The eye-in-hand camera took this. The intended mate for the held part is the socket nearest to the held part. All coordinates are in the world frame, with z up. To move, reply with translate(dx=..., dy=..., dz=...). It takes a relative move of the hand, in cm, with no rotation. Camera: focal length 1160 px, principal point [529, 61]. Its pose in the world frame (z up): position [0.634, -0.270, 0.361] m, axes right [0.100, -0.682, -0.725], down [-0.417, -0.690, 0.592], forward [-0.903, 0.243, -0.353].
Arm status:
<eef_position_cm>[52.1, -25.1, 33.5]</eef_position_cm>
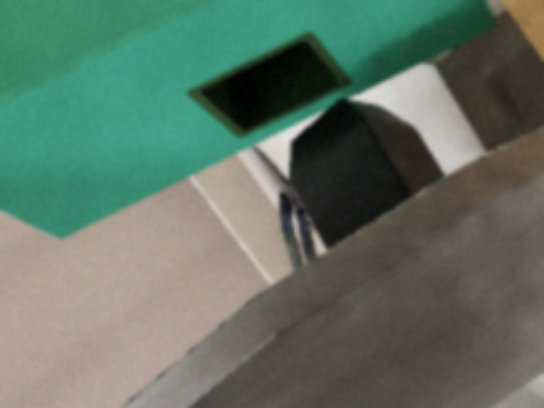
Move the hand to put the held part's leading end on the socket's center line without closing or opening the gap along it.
translate(dx=0.5, dy=0.2, dz=0.4)
